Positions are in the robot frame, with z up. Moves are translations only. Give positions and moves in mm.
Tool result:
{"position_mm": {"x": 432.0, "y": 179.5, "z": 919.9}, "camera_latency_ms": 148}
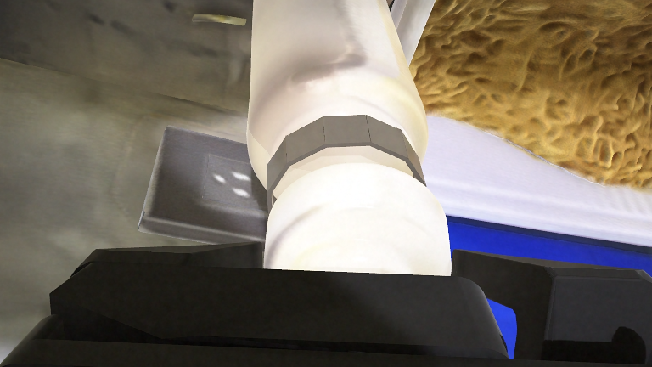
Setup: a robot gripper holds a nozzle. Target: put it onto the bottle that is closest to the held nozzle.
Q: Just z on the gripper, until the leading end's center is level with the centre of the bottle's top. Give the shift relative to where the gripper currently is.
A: {"x": 0.0, "y": 0.0, "z": -11.7}

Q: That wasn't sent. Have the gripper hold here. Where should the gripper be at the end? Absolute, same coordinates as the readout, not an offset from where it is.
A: {"x": 432.0, "y": 179.5, "z": 919.9}

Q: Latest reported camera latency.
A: 148 ms
